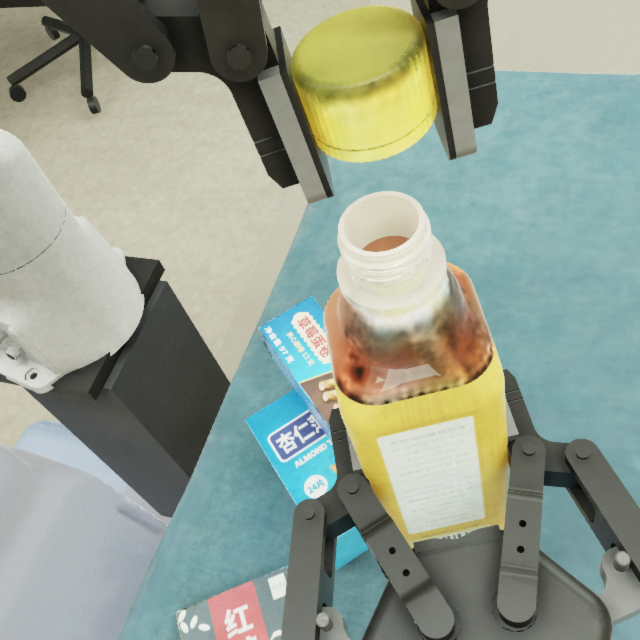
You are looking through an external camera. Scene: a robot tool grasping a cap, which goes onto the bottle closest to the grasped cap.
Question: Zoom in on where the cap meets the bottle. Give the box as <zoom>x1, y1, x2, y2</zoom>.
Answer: <zoom>120, 0, 500, 380</zoom>
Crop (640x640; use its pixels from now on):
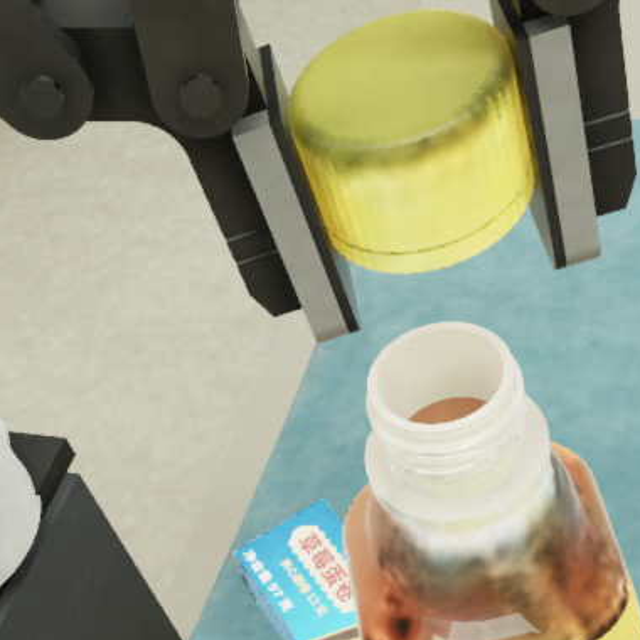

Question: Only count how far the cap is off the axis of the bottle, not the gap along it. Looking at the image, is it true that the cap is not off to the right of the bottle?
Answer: No

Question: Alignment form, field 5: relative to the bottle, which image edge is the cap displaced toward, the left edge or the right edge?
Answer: Right edge

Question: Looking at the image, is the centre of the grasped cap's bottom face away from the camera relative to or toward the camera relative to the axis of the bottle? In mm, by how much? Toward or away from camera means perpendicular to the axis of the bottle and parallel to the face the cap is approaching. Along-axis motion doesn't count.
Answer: away, 0.6 mm

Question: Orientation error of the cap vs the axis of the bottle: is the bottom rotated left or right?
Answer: right

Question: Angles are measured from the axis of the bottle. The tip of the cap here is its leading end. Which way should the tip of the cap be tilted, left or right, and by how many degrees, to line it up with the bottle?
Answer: Left, 3 degrees

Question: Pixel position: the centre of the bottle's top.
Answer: [439, 374]

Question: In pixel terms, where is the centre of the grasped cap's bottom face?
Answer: [428, 200]

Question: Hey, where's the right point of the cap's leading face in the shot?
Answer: [533, 170]

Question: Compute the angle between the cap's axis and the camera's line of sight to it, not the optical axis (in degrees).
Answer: 51°

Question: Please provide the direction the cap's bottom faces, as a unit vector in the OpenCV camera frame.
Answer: [0.27, 0.56, 0.78]

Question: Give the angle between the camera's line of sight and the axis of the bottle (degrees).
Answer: 44°

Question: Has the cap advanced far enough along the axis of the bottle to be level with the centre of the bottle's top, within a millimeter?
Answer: no

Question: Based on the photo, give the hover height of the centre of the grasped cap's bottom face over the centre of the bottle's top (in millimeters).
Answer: 35.2 mm

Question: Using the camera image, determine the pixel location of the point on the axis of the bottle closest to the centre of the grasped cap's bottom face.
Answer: [403, 208]

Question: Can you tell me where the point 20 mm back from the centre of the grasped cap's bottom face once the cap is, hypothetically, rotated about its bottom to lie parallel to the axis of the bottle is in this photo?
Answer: [405, 79]
